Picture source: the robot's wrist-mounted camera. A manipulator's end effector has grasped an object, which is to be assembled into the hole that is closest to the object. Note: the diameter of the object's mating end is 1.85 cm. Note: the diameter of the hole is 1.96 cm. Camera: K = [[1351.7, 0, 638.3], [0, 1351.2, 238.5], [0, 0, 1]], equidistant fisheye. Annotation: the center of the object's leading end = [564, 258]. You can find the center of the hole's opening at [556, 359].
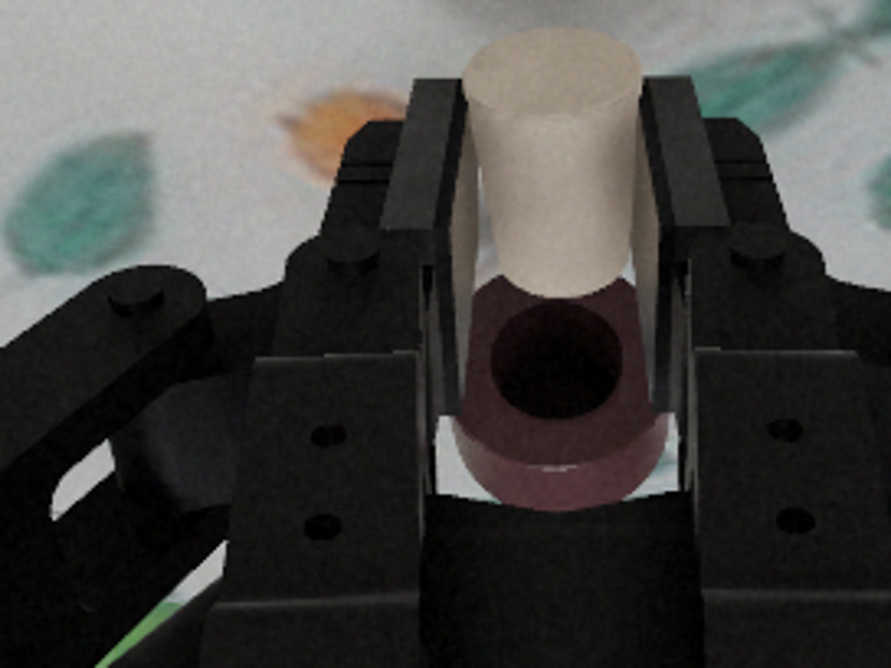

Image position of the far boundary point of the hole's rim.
[552, 301]
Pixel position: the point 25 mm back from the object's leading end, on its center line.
[553, 82]
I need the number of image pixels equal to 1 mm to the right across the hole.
6.8
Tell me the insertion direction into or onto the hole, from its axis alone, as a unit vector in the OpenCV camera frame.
[-0.02, 0.53, 0.85]
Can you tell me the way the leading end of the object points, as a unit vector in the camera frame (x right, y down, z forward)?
[0.02, 0.79, 0.61]
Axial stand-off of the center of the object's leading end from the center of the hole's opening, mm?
35.9 mm
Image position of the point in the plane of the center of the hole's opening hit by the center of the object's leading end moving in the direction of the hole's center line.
[571, 386]
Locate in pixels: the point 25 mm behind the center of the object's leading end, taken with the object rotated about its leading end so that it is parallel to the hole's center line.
[557, 136]
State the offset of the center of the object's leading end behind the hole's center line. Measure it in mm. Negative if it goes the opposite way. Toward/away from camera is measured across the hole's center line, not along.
-4.5
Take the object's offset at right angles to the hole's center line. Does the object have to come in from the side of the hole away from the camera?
No
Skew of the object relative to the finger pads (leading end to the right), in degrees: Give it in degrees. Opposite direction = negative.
3
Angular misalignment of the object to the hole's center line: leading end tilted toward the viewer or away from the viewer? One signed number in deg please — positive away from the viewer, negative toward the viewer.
-21
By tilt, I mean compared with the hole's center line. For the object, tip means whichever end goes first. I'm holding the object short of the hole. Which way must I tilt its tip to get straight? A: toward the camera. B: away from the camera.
B
